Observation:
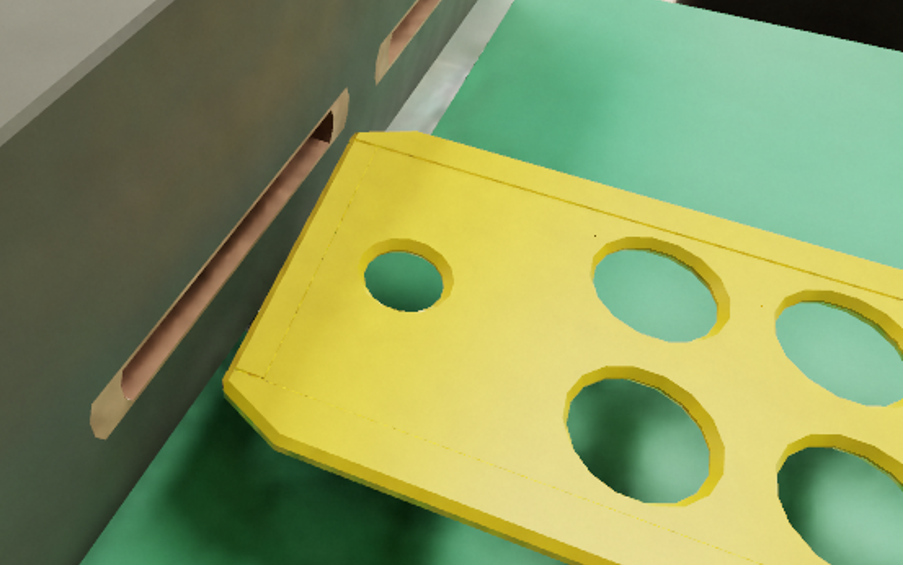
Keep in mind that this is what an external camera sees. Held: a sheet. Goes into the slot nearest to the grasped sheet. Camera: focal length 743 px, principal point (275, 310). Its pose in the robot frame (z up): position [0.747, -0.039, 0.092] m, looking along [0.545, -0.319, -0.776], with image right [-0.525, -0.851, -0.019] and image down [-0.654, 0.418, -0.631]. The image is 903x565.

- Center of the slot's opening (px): (243, 237)
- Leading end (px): (295, 245)
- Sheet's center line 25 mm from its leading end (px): (493, 310)
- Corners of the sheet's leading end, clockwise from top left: (355, 124), (353, 141), (216, 401), (215, 387)
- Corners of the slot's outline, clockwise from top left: (334, 106), (332, 140), (127, 407), (117, 376)
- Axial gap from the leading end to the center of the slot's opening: 9.6 mm
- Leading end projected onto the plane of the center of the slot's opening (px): (228, 220)
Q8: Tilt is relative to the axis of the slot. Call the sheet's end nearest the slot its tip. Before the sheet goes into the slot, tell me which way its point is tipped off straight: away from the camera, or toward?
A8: Toward
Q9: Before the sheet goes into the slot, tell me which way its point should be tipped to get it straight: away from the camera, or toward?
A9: Away
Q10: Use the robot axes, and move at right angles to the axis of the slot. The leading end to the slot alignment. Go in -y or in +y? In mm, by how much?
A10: 2.9 mm -y
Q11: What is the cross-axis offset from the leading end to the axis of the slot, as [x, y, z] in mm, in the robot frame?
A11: [1.7, -2.9, -6.2]
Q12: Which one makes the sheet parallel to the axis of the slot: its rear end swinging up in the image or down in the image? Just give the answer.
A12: Down
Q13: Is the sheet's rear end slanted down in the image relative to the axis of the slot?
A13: No
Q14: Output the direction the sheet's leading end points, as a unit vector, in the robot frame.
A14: [0.80, 0.59, 0.07]
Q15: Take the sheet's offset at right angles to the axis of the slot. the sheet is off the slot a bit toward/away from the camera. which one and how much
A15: toward, 6.9 mm
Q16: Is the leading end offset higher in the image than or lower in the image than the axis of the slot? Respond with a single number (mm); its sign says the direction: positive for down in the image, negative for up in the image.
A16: -1.4
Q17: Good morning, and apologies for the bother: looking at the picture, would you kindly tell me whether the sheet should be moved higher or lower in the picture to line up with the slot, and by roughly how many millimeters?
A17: Lower, by 1.4 mm
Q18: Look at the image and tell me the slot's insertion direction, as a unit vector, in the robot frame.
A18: [0.87, 0.50, 0.00]
